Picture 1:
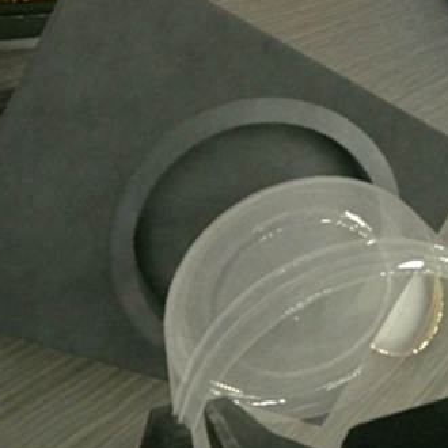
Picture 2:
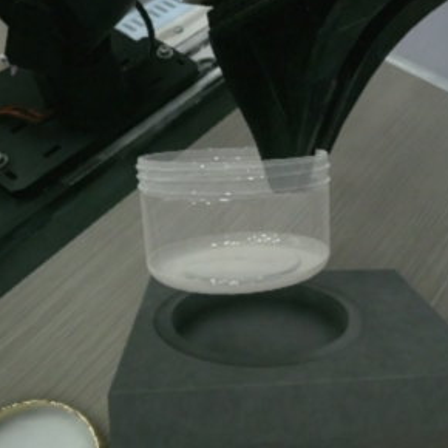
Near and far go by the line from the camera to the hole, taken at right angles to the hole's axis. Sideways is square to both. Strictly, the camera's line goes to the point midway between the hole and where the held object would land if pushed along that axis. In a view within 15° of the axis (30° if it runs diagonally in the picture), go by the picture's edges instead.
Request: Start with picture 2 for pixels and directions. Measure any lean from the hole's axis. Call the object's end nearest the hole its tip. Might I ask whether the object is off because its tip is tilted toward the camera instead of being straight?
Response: Yes
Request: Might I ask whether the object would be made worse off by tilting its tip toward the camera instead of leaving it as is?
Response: Yes
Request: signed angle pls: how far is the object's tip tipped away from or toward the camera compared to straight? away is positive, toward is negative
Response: -3°
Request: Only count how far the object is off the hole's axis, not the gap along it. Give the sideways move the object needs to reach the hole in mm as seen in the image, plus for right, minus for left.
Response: +9.9 mm
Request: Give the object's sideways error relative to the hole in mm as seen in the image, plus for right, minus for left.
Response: -9.9 mm
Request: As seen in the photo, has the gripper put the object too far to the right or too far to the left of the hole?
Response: It has put it too far to the left.
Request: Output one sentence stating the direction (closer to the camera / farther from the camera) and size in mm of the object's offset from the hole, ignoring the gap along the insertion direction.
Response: The object is 1.7 mm farther from the camera.
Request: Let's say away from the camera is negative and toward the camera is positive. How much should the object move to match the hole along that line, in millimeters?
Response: +1.7 mm
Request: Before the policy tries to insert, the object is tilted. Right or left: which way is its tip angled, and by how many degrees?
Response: Right, 4 degrees
